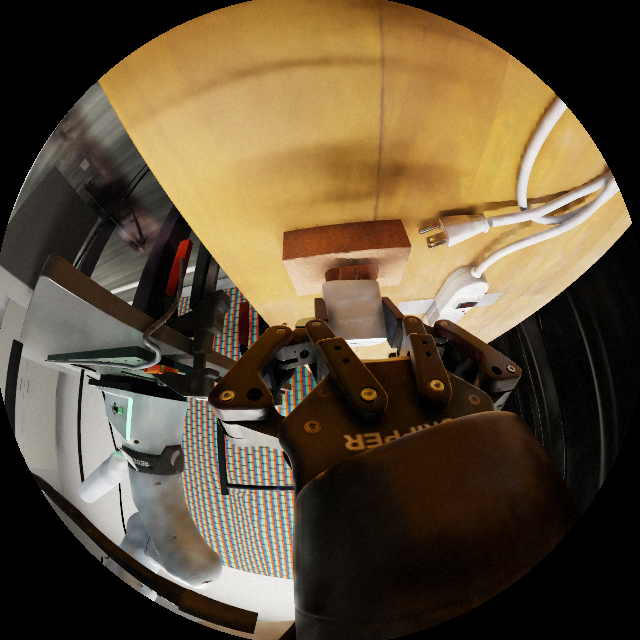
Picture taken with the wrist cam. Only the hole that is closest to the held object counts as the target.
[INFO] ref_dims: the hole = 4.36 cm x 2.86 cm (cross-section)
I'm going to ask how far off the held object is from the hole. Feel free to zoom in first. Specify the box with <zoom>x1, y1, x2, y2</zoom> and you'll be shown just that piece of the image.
<zoom>280, 240, 420, 380</zoom>
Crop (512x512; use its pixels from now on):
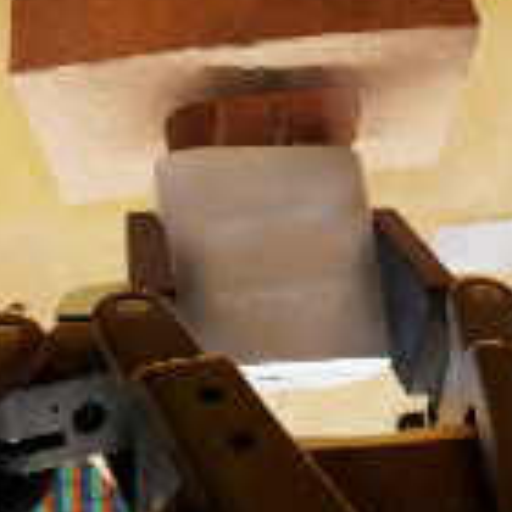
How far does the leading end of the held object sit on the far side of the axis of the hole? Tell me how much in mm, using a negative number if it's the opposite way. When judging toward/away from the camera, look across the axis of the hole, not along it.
-11.2
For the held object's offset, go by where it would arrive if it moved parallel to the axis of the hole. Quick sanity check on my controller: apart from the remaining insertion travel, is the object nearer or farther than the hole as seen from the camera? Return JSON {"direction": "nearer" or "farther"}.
{"direction": "nearer"}
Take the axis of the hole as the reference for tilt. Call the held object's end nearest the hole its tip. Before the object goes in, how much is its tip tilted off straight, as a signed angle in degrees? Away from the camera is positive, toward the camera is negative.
-7°
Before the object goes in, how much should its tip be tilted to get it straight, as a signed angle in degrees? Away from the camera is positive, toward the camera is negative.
+7°
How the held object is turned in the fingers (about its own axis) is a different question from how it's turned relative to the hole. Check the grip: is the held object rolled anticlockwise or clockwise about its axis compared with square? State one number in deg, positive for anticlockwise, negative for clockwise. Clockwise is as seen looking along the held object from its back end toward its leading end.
0
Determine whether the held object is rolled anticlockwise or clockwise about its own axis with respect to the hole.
clockwise
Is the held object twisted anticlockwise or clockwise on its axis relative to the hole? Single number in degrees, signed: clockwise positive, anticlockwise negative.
+9
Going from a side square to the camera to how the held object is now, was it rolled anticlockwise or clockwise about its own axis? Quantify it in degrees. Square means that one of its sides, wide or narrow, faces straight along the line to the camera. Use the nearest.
12 deg clockwise
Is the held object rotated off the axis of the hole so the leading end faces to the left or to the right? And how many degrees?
1 deg right
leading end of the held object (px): x=246, y=106
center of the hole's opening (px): x=263, y=132
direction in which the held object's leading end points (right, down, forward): [-0.06, -0.96, 0.28]
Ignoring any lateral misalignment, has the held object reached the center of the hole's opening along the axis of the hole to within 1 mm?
yes
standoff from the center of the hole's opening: 0.2 mm
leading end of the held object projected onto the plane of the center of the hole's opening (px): x=246, y=105
